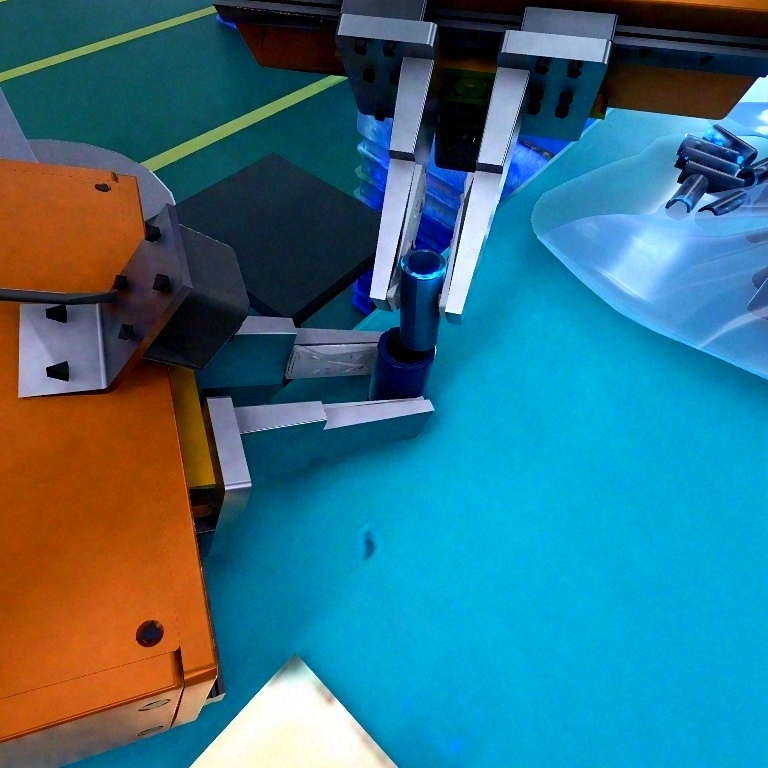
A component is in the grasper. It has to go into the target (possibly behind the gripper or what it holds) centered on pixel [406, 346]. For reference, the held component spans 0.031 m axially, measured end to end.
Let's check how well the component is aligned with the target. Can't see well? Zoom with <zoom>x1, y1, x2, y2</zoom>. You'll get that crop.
<zoom>340, 240, 490, 390</zoom>
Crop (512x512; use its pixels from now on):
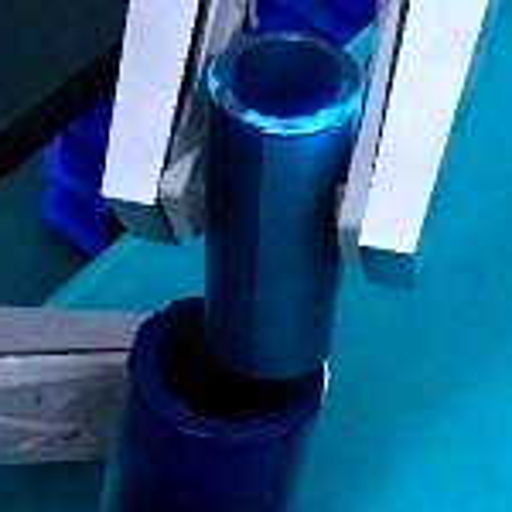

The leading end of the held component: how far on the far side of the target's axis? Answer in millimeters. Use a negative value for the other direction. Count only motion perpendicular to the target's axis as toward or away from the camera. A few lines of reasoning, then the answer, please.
Bottom at (270, 331), target at (228, 362)
Gap along the axis ≈ 2.2 mm
Pushed straight in, it lands at (267, 346)
Its miss has a component of 23.7 px away from the camera
Scale that way ≈ 8.03 px/mm
Offset = 23.7 / 8.03 = 3.0 mm
Answer: 3.0

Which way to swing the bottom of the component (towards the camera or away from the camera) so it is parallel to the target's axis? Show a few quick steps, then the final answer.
Bottom at (270, 331)
30 mm back along its center line: (284, 88)
If it were straight, that would be at (327, 85)
The difference has a component of 8.9 px towards the camera
At about 8.29 px/mm, that's 8.9 / 8.29 = 1.1 mm
Its back end leans asin(1.1 / 30) = 2° that way, so its bottom points away from the camera
Answer: towards

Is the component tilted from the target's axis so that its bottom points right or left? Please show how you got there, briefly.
Bottom at (270, 331)
30 mm back along its center line: (284, 88)
If it were straight, that would be at (327, 85)
The difference has a component of 40.8 px left
At about 12.48 px/mm, that's 40.8 / 12.48 = 3.3 mm
Its back end leans asin(3.3 / 30) = 6° that way, so its bottom points right
Answer: right
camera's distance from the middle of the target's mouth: 17.3 cm
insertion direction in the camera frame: [-0.10, 0.59, 0.80]
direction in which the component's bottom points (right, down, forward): [0.02, 0.58, 0.81]
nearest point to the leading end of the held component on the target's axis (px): (231, 347)
